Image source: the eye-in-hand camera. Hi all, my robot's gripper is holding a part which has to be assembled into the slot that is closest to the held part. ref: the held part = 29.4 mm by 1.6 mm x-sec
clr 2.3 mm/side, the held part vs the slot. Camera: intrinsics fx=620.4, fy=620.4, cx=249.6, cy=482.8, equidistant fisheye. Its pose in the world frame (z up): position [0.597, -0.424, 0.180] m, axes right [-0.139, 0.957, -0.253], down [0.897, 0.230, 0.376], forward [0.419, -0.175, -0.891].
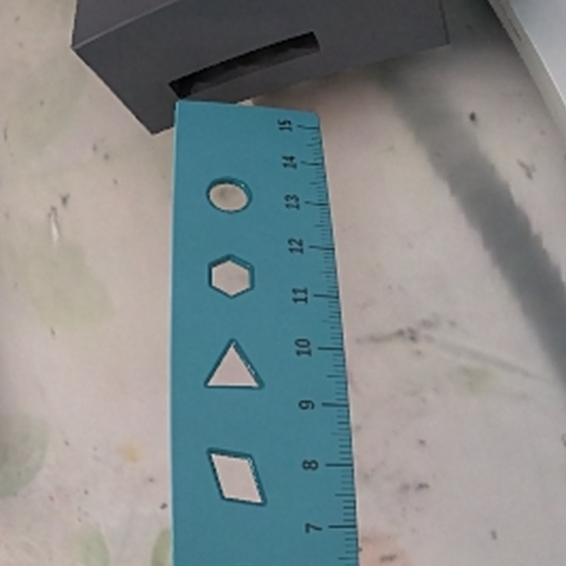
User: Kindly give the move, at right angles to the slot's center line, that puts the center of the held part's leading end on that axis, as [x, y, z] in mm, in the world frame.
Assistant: [0.0, 0.3, -0.1]

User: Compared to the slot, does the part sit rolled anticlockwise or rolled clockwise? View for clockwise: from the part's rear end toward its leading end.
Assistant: Clockwise

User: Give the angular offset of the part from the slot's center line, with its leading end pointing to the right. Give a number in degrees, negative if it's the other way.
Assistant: 4

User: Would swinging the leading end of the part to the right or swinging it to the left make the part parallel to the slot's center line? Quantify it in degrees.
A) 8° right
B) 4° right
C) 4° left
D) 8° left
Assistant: C

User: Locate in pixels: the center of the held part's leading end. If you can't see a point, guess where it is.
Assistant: (248, 107)

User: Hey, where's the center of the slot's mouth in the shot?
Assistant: (243, 65)

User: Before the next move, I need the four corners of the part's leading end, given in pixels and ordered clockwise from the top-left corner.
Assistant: (176, 99), (318, 112), (316, 117), (175, 104)

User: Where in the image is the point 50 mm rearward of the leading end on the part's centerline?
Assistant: (258, 320)

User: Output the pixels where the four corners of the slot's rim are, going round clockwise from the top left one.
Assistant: (166, 83), (313, 31), (322, 50), (179, 99)

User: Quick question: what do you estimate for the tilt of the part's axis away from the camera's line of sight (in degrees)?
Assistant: 45°

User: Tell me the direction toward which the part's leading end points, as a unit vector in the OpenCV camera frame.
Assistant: [-0.03, -0.98, 0.17]

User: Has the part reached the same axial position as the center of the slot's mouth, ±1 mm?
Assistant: No

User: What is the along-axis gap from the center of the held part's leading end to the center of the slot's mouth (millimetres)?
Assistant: 14.2 mm

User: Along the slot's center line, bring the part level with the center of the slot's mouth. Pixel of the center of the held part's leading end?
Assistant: (242, 65)

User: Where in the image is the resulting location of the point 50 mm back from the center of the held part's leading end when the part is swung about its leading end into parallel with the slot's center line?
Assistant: (276, 317)
